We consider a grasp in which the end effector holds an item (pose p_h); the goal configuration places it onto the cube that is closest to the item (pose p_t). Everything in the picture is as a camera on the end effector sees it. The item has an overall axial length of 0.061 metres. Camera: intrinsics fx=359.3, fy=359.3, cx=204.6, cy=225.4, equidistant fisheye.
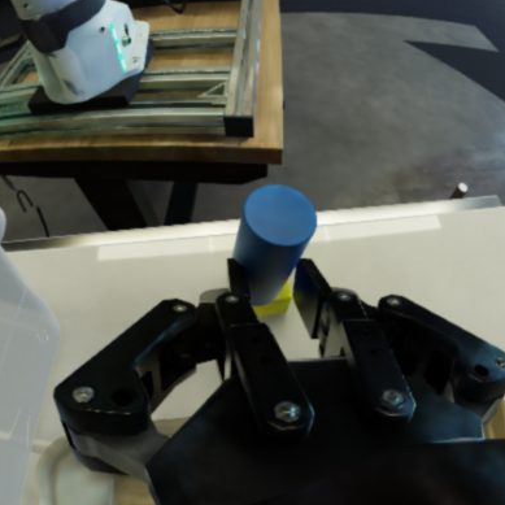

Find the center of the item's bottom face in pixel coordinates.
(255, 280)
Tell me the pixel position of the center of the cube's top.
(262, 278)
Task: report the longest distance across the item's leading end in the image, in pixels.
56 px
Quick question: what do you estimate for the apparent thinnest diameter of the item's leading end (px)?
50 px
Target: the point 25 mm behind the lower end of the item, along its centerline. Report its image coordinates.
(264, 257)
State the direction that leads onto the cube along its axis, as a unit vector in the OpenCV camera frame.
[0.11, 0.51, 0.85]
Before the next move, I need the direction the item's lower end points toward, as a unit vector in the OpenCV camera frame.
[-0.06, 0.55, 0.83]
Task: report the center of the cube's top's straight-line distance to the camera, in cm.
19.9 cm
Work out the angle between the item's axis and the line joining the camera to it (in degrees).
27°
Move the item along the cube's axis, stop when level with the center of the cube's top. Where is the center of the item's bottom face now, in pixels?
(255, 284)
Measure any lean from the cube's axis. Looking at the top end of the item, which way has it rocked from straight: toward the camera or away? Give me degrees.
Away from the camera, 4°
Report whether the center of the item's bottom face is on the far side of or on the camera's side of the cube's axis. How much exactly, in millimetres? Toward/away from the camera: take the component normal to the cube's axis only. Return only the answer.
Camera's side, 3.8 mm
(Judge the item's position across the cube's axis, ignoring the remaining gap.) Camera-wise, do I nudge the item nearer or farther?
farther
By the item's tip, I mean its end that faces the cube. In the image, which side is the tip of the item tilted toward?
Left
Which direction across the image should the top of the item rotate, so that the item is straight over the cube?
Left
